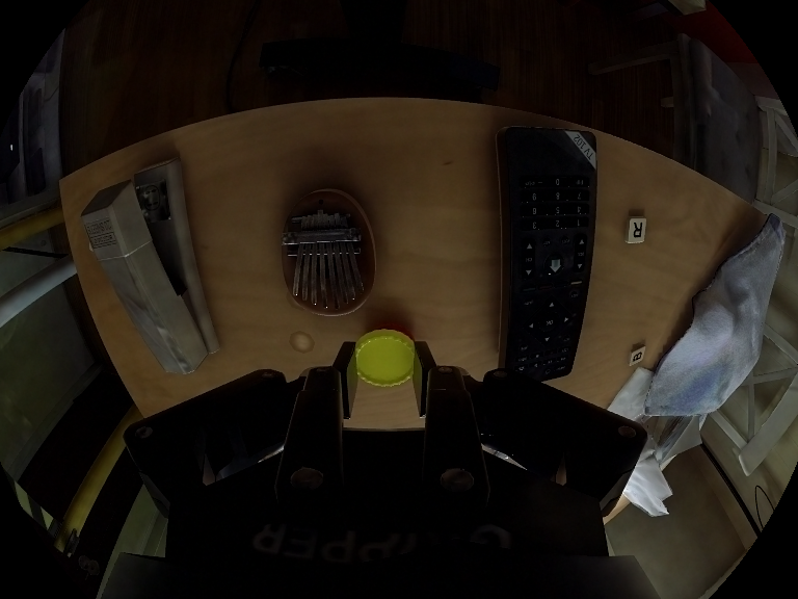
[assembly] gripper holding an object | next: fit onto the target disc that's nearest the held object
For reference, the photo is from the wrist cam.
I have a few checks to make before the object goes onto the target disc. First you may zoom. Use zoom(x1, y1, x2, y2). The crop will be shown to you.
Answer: zoom(310, 240, 480, 410)
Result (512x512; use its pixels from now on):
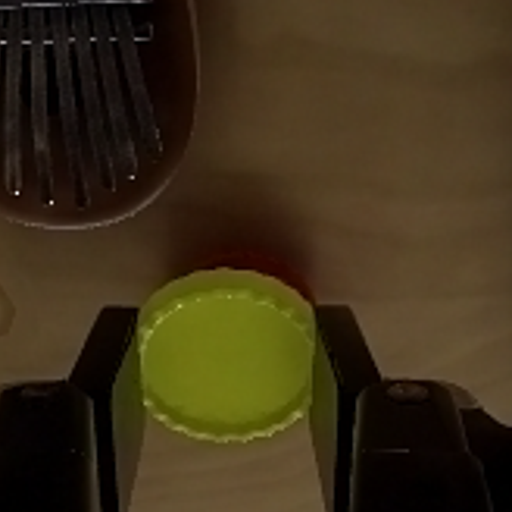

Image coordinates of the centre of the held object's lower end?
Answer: (227, 347)

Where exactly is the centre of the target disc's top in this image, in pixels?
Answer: (245, 335)

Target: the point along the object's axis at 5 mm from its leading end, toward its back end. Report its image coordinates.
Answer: (226, 367)

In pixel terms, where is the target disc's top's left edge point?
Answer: (168, 335)

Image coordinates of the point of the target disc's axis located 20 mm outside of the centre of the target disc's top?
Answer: (246, 397)

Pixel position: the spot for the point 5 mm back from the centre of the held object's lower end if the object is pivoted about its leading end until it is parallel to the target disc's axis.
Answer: (226, 366)

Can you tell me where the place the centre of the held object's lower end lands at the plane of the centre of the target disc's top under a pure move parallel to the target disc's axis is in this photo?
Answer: (227, 245)

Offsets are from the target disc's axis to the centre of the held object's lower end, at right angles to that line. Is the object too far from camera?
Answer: No

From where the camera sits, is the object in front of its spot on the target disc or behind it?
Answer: in front
